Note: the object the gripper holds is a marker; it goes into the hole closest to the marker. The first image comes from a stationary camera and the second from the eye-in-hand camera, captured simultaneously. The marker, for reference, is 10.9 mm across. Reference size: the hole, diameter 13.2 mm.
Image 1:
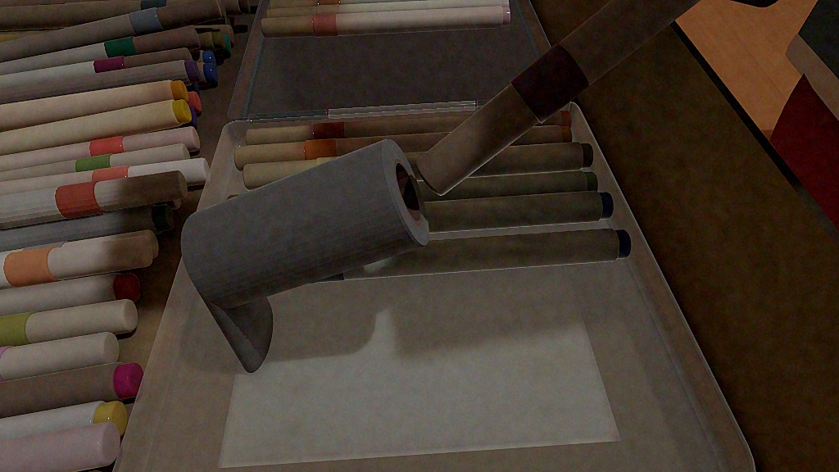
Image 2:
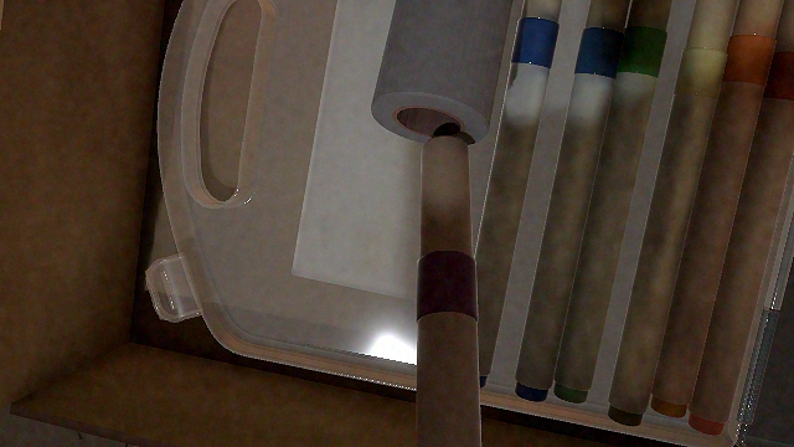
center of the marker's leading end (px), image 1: (427, 179)
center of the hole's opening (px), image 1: (408, 192)
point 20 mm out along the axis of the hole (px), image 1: (497, 161)
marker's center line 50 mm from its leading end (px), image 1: (626, 23)
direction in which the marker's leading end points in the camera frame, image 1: [-0.77, 0.58, 0.28]
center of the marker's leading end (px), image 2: (445, 147)
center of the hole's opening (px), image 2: (428, 122)
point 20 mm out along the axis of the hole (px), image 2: (409, 215)
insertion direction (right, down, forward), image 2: [0.20, -0.95, 0.24]
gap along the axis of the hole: 4.0 mm
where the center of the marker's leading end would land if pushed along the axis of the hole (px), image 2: (448, 129)
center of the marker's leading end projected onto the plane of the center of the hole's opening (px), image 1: (411, 185)

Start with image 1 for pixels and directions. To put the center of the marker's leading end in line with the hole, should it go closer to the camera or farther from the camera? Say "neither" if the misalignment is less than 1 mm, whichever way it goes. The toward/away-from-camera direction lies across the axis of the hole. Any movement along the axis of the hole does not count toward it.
closer

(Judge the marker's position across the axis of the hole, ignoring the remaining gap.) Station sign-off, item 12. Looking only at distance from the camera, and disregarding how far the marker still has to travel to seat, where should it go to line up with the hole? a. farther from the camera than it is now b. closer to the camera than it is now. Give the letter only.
b

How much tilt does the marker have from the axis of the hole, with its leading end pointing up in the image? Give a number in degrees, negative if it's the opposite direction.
-18.3

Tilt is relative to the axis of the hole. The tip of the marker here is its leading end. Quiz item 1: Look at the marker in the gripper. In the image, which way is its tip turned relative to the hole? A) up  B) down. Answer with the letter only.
B

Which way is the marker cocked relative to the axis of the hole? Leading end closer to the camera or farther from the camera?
farther

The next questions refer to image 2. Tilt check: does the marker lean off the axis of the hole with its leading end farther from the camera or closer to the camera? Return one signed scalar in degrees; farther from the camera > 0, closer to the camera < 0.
15.8
